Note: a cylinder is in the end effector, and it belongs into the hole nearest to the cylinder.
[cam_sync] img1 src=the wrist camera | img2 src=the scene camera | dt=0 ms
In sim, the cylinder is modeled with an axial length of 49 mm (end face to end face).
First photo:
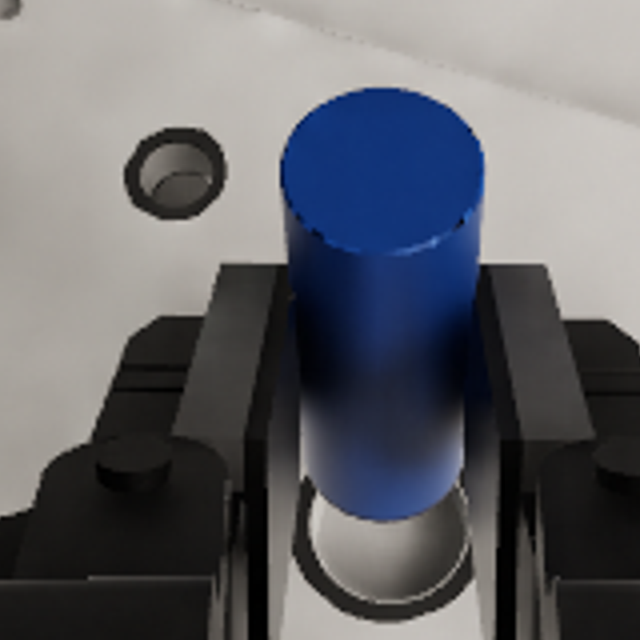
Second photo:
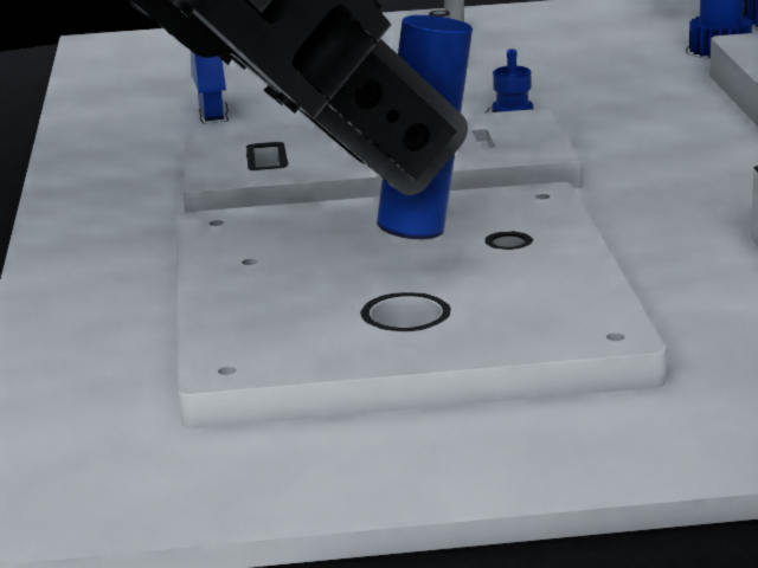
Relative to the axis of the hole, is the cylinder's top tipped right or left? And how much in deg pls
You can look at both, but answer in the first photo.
1 degree right
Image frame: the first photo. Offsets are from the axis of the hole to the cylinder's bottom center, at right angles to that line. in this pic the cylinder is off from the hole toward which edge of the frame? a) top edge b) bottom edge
a
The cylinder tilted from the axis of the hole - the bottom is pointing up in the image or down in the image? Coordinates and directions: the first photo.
down
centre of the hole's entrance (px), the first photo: (390, 523)
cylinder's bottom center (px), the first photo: (383, 449)
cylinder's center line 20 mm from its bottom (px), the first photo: (383, 351)
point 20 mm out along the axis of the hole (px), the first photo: (387, 473)
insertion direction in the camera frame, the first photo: [0.01, 0.43, 0.90]
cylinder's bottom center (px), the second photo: (410, 228)
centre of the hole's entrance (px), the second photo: (405, 311)
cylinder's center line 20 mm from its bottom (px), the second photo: (421, 146)
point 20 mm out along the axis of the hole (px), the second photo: (402, 234)
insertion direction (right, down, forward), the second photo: [0.05, 0.91, 0.41]
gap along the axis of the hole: 20.8 mm
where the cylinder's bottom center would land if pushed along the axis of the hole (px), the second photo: (413, 308)
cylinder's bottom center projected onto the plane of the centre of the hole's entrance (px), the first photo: (386, 503)
